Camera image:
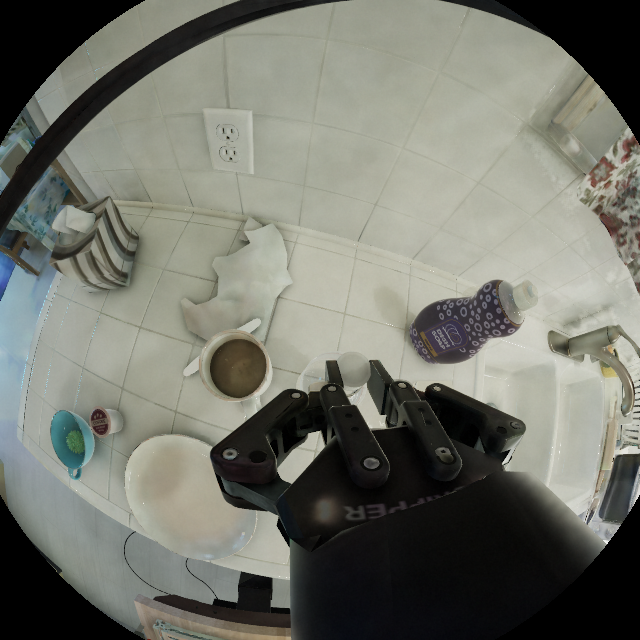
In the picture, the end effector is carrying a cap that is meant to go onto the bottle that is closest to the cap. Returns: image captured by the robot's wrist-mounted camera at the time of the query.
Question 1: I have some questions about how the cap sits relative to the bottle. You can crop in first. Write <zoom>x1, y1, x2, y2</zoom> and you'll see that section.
<zoom>300, 320, 400, 420</zoom>
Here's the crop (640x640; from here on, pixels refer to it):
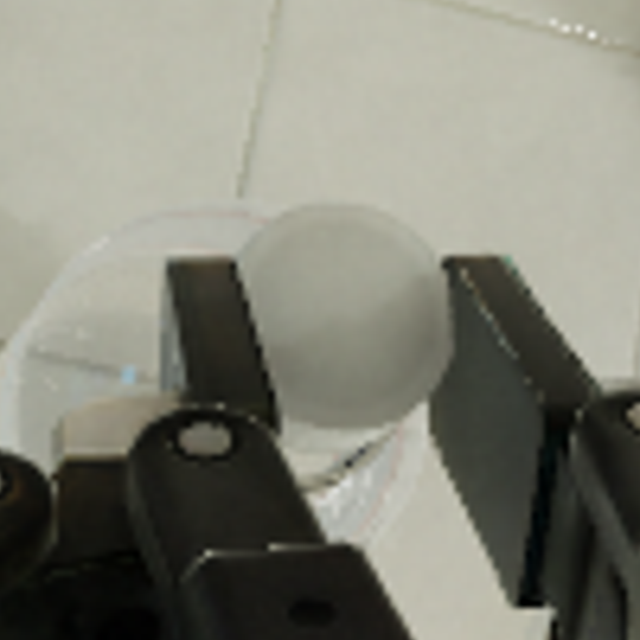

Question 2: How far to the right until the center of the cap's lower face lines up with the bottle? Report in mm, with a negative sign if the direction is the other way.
2

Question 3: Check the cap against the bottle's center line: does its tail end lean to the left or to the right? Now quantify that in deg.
3.4° left

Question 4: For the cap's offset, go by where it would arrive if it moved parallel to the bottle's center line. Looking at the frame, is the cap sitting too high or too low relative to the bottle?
Too high

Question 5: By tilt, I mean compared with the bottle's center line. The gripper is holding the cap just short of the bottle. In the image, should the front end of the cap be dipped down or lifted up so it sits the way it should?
up

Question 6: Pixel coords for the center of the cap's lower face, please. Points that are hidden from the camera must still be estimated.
(318, 339)

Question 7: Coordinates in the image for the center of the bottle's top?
(307, 383)

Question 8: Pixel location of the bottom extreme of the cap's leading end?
(323, 454)

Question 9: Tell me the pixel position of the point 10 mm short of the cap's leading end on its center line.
(337, 319)

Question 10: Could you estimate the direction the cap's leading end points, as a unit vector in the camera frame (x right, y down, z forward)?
[-0.08, 0.41, 0.91]

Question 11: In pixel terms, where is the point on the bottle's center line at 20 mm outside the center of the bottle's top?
(353, 371)

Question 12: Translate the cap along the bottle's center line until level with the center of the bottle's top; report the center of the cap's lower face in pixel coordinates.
(291, 349)

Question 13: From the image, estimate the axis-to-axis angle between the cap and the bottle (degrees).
7.9
